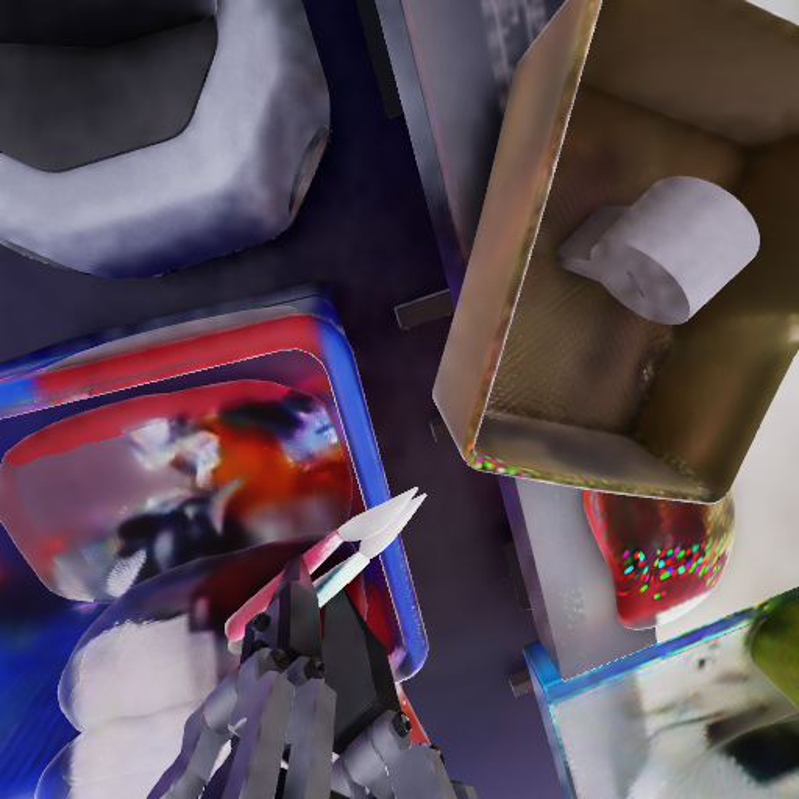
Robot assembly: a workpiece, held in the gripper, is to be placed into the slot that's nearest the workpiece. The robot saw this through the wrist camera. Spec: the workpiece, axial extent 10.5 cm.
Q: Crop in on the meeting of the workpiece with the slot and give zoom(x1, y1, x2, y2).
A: zoom(290, 230, 730, 670)
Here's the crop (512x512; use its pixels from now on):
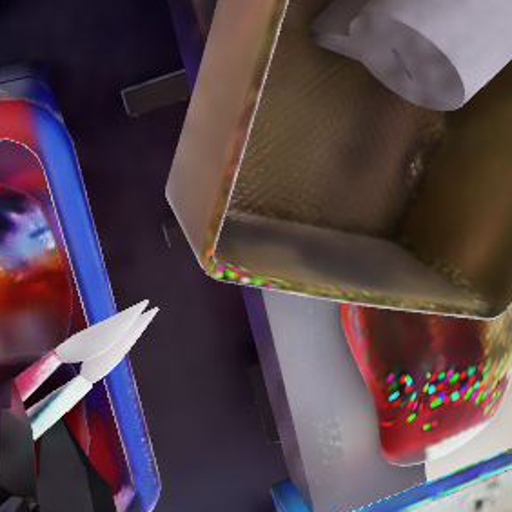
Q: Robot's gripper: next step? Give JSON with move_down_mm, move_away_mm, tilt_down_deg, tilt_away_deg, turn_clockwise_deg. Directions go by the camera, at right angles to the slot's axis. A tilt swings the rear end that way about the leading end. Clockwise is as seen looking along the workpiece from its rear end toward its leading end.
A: {"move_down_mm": 0.4, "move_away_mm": -4.6, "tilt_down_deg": 4, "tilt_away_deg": 0, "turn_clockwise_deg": 0}
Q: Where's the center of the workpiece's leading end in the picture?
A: (153, 304)
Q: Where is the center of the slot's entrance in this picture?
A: (402, 64)
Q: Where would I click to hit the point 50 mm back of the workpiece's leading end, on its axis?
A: (44, 394)
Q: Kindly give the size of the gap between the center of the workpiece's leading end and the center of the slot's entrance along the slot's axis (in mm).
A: 107 mm
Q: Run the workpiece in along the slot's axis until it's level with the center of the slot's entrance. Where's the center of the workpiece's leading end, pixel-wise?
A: (396, 68)
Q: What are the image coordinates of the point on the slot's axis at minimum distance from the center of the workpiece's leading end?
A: (151, 307)
